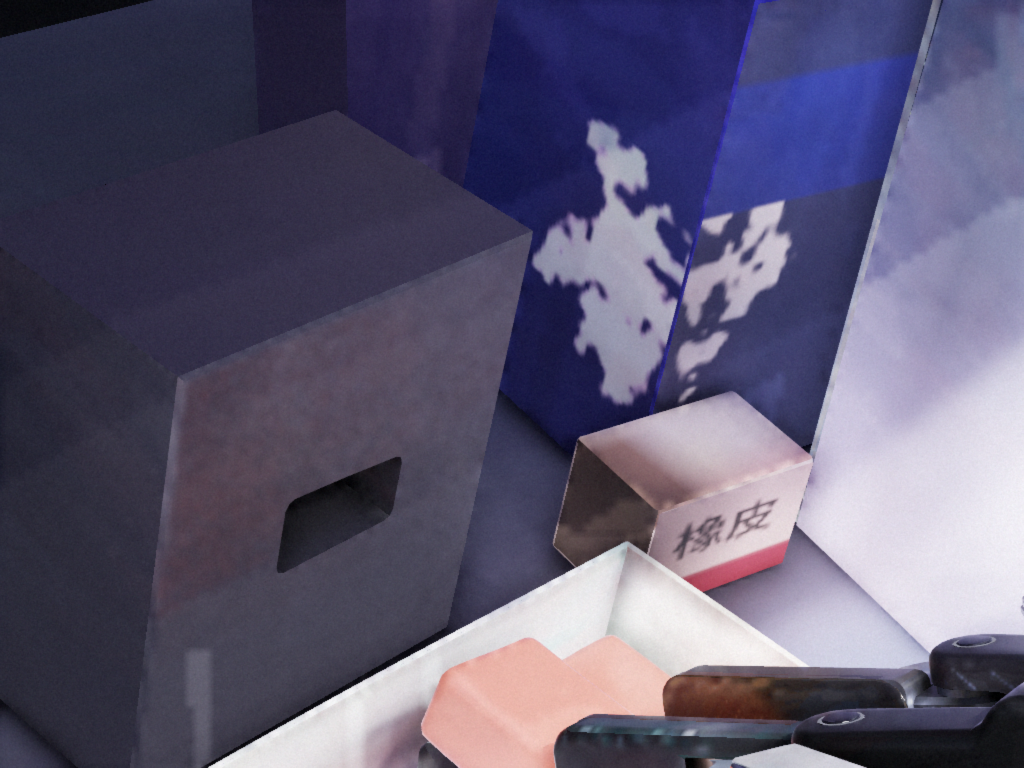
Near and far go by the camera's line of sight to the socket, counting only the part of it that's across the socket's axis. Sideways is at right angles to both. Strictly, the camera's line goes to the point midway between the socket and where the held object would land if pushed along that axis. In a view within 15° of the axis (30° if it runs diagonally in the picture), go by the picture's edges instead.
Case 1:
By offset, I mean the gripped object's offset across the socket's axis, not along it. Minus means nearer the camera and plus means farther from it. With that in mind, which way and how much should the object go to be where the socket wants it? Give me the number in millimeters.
-4.4 mm

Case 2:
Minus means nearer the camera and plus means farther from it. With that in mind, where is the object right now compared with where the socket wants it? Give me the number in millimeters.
+4.4 mm

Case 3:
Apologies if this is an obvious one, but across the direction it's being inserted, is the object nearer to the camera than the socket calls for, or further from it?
further

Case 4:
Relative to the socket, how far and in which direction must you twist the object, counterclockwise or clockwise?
Twist it 11° counterclockwise.

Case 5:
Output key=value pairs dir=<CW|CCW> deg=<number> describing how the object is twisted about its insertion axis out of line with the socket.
dir=CW deg=11

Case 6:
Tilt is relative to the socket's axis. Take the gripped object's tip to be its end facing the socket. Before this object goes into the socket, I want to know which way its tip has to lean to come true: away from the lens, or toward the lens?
Away from the lens

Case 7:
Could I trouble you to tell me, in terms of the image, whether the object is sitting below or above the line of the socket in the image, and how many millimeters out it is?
Below, 7.7 mm

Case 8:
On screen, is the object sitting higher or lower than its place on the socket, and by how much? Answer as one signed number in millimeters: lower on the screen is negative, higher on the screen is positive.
-7.7 mm
